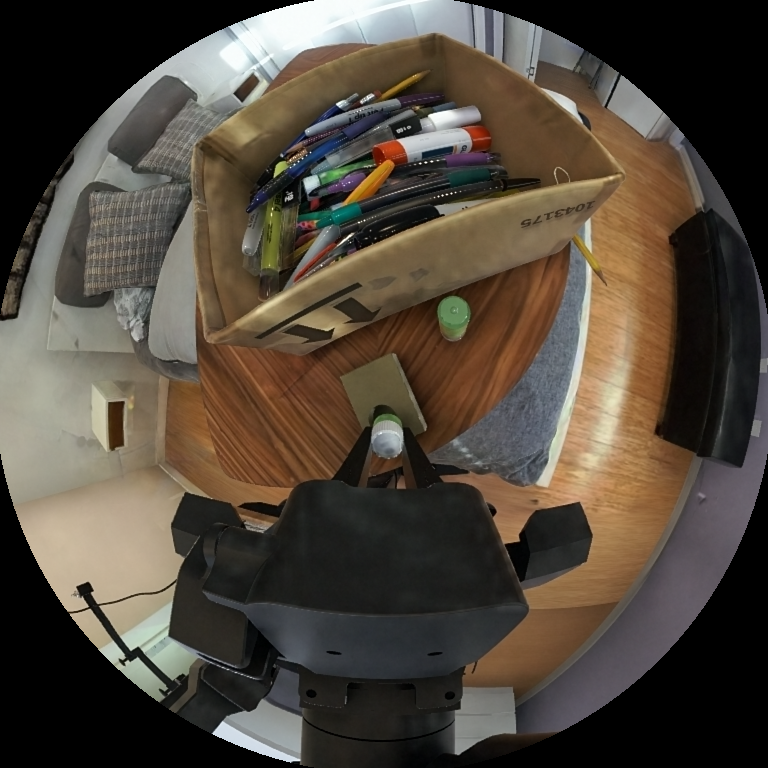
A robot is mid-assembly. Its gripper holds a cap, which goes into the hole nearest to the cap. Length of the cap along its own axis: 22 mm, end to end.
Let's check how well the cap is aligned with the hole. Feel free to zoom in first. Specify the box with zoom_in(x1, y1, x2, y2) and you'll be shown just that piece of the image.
zoom_in(350, 370, 450, 470)
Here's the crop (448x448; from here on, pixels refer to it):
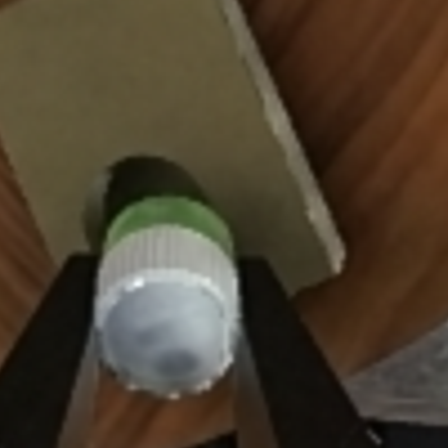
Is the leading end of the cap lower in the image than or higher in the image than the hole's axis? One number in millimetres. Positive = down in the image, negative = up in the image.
2
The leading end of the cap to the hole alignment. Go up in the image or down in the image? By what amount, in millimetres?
2 mm up
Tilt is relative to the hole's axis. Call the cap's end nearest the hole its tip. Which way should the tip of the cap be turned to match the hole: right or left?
Right
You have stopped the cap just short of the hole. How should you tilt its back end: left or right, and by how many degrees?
Left, 10°
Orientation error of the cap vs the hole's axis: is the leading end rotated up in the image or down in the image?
Up
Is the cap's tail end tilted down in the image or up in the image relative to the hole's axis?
Down
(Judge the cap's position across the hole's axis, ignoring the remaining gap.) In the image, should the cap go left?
Yes
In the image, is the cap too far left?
No
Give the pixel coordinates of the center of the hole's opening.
(146, 222)
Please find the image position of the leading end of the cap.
(169, 253)
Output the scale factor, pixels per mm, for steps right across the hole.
6.3
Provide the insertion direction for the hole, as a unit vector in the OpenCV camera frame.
[0.21, -0.04, 0.98]
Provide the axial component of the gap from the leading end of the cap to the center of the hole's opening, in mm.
14
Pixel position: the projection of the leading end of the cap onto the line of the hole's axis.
(125, 239)
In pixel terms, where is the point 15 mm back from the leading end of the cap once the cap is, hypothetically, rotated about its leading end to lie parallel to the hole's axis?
(146, 275)
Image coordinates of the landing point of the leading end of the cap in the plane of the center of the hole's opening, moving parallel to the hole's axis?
(187, 235)
